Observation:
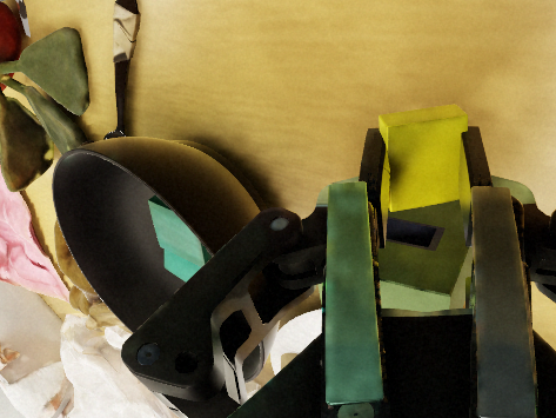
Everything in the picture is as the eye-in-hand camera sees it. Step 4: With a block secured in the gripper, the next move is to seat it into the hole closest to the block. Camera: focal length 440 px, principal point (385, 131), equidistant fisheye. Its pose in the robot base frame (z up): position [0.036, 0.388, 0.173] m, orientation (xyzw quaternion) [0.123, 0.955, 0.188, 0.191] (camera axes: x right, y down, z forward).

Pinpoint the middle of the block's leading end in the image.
(423, 198)
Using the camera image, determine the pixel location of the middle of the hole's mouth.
(397, 230)
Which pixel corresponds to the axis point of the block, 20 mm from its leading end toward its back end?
(423, 148)
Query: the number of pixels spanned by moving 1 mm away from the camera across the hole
1.5
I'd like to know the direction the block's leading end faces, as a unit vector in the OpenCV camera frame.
[0.04, 0.92, 0.40]
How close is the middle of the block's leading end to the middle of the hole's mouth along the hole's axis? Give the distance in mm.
19.3 mm
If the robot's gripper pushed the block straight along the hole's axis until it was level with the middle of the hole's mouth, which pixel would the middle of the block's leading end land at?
(422, 239)
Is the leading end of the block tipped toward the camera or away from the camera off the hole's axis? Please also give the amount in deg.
1° toward
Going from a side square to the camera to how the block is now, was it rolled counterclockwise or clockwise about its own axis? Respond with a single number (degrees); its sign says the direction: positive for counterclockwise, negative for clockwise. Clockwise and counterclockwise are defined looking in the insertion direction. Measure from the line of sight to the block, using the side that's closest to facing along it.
18
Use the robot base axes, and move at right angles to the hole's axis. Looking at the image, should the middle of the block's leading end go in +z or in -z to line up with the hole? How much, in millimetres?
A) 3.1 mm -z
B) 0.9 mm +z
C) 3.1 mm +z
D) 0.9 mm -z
A
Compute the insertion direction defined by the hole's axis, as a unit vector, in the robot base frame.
[0.29, 0.96, 0.00]
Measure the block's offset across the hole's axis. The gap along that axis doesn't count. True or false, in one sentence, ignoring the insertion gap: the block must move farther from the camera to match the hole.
True, it must move farther from the camera.
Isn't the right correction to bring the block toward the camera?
No
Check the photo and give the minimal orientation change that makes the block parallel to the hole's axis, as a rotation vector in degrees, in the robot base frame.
[-1, 0, -1]
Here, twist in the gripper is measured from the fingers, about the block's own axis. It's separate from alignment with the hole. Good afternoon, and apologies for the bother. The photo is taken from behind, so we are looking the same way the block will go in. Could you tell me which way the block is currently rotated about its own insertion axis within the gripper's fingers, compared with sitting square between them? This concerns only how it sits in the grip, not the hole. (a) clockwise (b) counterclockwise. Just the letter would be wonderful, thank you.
b
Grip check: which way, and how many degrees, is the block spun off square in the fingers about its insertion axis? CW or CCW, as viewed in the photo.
CCW 17°
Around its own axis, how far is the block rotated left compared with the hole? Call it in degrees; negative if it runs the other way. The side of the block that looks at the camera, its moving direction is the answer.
-36
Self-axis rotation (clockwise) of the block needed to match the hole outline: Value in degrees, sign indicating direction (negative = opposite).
36
